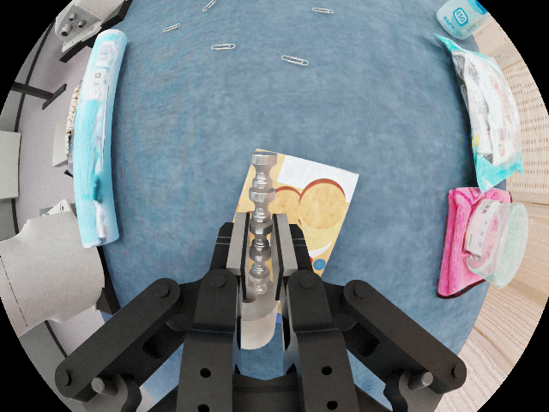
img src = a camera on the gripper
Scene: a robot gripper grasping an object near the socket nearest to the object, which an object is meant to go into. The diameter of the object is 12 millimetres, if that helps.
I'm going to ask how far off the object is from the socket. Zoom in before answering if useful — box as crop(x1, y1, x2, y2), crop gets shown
crop(210, 220, 310, 320)
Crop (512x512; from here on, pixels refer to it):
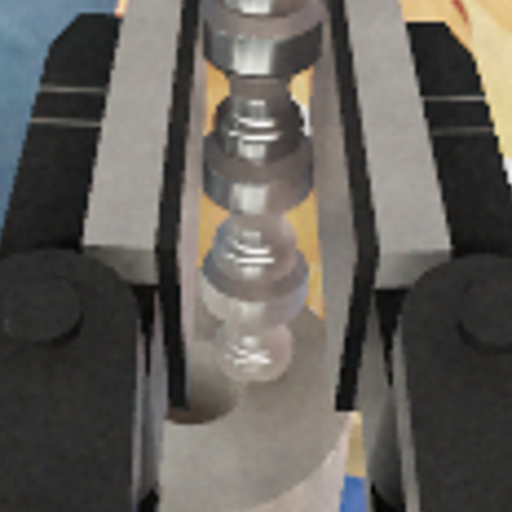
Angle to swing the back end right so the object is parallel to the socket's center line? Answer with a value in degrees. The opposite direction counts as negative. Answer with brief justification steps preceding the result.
Leading end at (253, 361)
30 mm back along its center line: (257, 166)
If it were straight, that would be at (256, 183)
The difference has a component of 1.8 px right
At about 9.82 px/mm, that's 1.8 / 9.82 = 0.2 mm
Its back end leans asin(0.2 / 30) = 0° that way
Final answer: 0
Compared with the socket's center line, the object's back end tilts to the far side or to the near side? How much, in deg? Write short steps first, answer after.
Leading end at (253, 361)
30 mm back along its center line: (257, 166)
If it were straight, that would be at (256, 183)
The difference has a component of 17.4 px to the far side
At about 6.52 px/mm, that's 17.4 / 6.52 = 2.7 mm
Its back end leans asin(2.7 / 30) = 5° that way, so its leading end points to the near side
Final answer: 5 degrees to the far side
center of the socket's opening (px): (190, 381)
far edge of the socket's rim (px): (190, 339)
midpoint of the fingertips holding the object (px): (259, 84)
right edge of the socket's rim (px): (245, 380)
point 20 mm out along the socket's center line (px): (184, 275)
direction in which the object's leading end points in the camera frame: [-0.06, 0.92, 0.39]
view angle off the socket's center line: 36 degrees
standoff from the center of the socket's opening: 3.8 mm
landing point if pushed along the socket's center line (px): (253, 379)
